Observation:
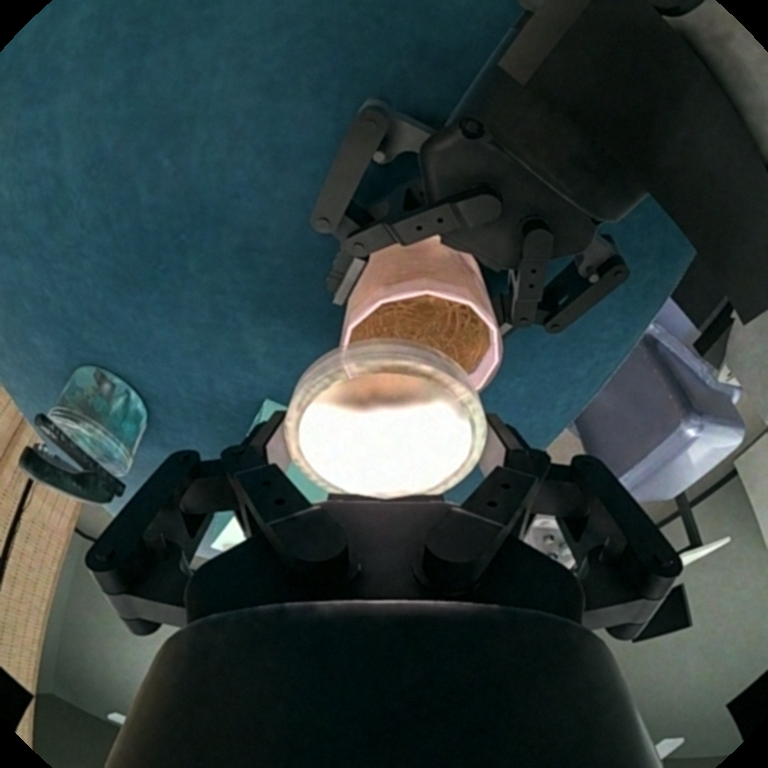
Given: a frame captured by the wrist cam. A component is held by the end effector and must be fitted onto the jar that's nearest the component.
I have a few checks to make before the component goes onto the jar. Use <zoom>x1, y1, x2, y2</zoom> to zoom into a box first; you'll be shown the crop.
<zoom>200, 250, 550, 600</zoom>
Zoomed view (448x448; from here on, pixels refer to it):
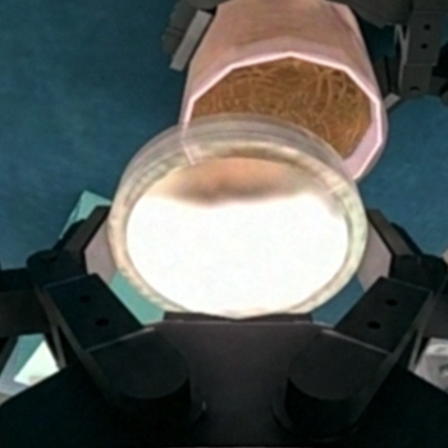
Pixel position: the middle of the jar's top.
x=280, y=140
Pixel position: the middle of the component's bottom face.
x=237, y=221
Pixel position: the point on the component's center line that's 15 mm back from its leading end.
x=237, y=252
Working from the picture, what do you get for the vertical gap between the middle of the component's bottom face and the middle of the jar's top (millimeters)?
29.2 mm
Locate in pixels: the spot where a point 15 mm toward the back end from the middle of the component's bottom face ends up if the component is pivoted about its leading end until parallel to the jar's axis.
x=237, y=258
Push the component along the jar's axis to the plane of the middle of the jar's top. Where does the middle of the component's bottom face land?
x=237, y=160
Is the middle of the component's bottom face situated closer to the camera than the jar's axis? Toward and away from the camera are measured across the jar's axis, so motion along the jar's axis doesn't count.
no
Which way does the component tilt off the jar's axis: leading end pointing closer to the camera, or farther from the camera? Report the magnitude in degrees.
farther, 11°
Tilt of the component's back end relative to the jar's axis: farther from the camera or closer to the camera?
closer
